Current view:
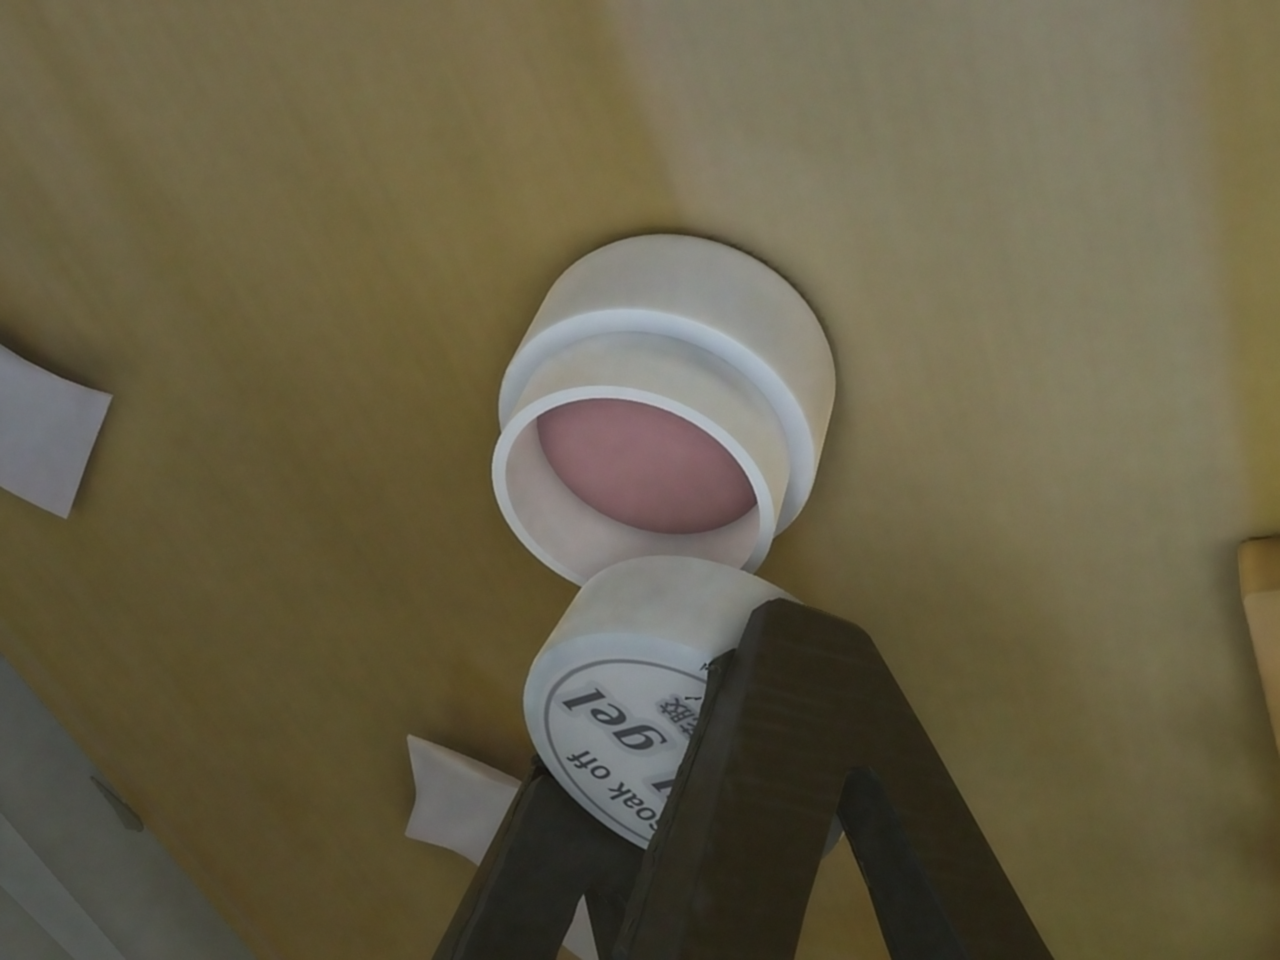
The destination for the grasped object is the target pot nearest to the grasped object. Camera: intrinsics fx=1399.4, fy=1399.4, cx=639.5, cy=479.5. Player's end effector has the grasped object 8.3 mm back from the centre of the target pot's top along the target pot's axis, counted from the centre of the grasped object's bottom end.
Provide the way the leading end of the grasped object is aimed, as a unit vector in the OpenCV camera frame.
[0.40, -0.60, 0.69]

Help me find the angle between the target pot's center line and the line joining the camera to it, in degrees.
45°

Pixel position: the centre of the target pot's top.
(630,502)

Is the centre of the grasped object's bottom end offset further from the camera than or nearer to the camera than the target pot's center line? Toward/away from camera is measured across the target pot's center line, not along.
Further

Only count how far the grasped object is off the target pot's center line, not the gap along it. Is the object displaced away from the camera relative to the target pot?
Yes

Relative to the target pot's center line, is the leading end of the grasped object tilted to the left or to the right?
Right

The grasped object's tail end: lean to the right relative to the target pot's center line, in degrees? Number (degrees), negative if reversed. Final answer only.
-9

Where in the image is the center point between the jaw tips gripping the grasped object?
(685,712)

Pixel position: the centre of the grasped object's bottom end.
(719,683)

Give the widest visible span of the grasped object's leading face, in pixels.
337 px

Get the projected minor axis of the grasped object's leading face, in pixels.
210 px

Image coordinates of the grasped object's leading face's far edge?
(684,773)

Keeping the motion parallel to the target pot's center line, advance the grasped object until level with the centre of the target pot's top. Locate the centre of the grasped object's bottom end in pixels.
(736,623)
